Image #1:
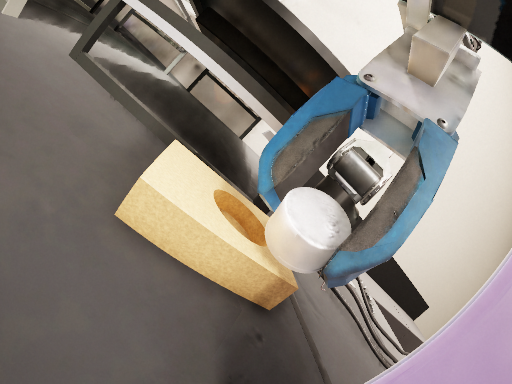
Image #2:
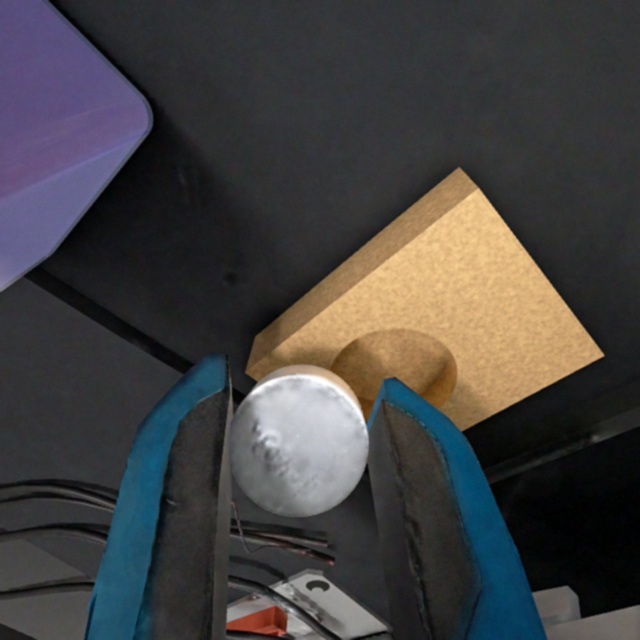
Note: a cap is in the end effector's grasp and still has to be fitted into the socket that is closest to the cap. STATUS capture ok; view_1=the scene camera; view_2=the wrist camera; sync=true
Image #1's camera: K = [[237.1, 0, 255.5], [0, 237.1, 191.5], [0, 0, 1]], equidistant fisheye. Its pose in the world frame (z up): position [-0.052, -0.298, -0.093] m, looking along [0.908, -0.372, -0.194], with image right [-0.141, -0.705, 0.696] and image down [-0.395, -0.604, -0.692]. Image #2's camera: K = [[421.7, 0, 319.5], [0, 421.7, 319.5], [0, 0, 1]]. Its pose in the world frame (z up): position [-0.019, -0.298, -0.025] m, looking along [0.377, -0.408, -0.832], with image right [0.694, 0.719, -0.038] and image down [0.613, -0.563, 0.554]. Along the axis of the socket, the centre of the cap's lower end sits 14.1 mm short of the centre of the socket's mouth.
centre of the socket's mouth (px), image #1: (242, 216)
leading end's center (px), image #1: (298, 240)
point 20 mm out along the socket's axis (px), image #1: (267, 192)
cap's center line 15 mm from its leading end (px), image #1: (312, 225)
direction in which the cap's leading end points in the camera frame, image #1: [-0.33, 0.66, 0.68]
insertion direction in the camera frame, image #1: [-0.70, 0.69, 0.19]
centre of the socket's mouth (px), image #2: (392, 380)
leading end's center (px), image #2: (301, 426)
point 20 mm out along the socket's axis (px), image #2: (399, 425)
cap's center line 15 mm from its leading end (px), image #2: (299, 438)
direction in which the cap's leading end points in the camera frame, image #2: [0.01, 0.03, 1.00]
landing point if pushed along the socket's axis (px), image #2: (304, 396)
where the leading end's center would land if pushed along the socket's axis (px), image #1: (280, 256)

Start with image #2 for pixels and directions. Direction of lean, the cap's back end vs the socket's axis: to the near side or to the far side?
near side

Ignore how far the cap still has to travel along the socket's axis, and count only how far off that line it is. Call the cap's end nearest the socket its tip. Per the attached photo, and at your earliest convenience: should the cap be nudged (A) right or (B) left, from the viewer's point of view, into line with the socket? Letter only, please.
A

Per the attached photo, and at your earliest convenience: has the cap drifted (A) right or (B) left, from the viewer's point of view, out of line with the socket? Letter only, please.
B

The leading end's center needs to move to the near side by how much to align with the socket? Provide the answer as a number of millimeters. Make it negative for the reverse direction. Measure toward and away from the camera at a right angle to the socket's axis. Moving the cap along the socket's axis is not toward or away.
6.8

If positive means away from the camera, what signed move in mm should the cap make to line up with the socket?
-6.8 mm

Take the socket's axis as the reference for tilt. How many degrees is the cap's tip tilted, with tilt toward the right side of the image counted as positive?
-3°

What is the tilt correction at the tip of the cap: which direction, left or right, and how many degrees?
Right, 3°

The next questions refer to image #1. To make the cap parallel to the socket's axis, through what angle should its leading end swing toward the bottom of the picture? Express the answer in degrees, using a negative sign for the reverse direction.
-9

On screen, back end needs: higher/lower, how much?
Lower, 9°

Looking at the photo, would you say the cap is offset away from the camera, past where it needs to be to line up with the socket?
Yes
